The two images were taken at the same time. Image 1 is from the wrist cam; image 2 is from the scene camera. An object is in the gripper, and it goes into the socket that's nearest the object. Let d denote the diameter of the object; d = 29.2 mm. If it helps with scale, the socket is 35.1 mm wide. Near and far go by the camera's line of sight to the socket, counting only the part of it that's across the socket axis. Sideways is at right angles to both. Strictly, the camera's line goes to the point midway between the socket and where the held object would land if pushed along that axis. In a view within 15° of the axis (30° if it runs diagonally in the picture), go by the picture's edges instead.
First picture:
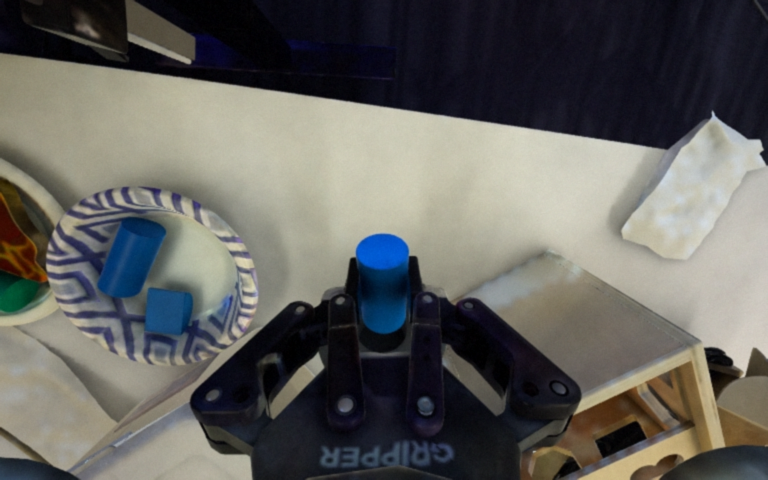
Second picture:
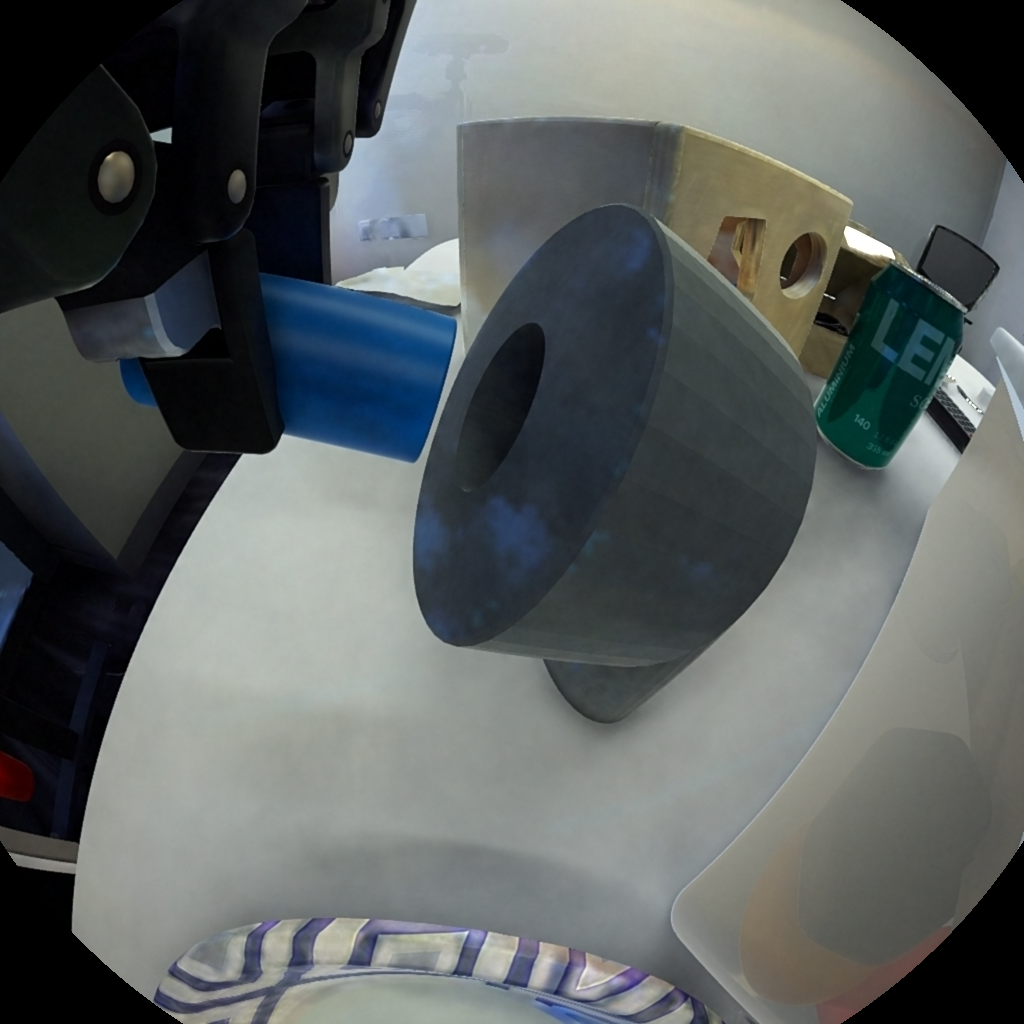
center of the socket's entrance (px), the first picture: [381, 327]
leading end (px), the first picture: [384, 314]
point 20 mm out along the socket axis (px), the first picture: [381, 313]
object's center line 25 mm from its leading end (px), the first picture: [383, 290]
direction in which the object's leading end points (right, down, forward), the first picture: [0.02, 0.75, 0.66]
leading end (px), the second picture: [433, 390]
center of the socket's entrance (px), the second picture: [494, 404]
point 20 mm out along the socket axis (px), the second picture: [396, 365]
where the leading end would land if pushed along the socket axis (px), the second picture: [485, 411]
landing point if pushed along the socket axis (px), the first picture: [384, 322]
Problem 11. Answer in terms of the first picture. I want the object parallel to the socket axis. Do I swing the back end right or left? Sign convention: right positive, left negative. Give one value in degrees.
0.6
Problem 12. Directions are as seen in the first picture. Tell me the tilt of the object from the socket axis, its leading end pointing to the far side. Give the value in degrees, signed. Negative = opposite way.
-7.0
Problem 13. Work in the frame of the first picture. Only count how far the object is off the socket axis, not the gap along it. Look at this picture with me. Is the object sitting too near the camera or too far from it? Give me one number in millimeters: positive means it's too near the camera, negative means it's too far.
-3.8 mm
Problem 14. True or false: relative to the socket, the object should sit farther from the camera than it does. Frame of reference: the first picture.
False
